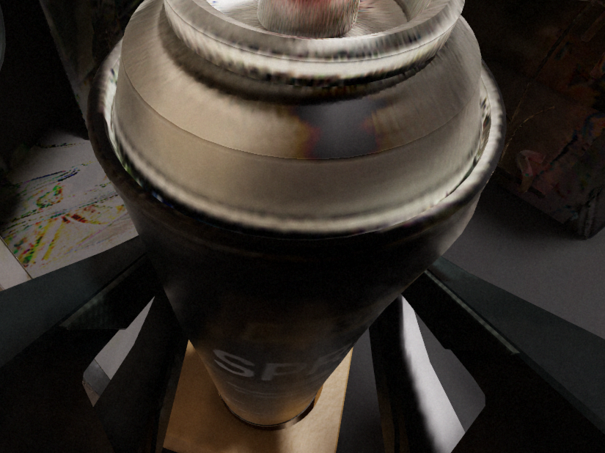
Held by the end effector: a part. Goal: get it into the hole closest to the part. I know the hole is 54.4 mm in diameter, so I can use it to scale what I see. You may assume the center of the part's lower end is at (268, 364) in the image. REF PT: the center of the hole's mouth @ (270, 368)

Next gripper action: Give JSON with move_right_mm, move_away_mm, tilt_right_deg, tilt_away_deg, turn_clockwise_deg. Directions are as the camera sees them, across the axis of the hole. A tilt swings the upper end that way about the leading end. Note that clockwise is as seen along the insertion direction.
{"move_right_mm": 0.9, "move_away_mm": -0.8, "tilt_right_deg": 0, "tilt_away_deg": 7, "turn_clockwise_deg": 0}
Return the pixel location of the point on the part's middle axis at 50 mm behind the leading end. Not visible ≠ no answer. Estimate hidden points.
(272, 335)
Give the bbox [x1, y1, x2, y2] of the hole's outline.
[215, 317, 324, 430]
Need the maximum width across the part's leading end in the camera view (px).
115 px
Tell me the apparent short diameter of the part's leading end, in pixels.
107 px
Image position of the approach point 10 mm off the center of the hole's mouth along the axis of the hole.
(271, 361)
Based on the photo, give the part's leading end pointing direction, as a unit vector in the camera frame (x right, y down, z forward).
[-0.06, 0.55, 0.83]
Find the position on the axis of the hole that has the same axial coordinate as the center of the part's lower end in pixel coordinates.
(270, 366)
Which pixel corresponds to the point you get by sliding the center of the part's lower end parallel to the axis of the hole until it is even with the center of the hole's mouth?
(268, 366)
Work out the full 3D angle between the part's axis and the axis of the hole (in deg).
7 degrees
